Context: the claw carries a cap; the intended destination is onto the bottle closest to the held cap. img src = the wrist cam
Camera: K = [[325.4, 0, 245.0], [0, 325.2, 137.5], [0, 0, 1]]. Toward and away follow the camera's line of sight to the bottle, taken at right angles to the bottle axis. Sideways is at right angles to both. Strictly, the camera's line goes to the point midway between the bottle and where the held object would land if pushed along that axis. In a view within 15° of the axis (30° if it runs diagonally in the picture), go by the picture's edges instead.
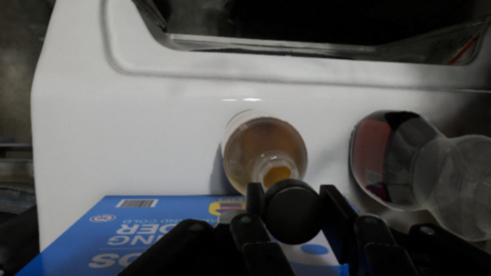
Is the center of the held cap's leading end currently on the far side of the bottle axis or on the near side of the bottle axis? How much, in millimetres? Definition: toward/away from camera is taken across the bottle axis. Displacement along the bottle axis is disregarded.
Far side, 2.7 mm

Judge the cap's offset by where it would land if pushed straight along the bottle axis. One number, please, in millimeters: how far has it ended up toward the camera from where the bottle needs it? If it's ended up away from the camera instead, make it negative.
-2.7 mm

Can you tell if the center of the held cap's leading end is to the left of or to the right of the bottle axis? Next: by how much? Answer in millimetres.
Left, 2.1 mm

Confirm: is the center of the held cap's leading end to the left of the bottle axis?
Yes
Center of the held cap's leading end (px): (290,207)
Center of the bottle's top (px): (280,183)
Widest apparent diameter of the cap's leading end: 59 px
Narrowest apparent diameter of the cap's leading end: 57 px
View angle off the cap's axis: 19°
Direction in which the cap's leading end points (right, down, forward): [-0.04, -0.07, 1.00]
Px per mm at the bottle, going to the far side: 1.6
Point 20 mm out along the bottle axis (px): (286,193)
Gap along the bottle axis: 32.1 mm
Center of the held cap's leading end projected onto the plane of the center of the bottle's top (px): (279,188)
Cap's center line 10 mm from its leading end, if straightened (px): (294,215)
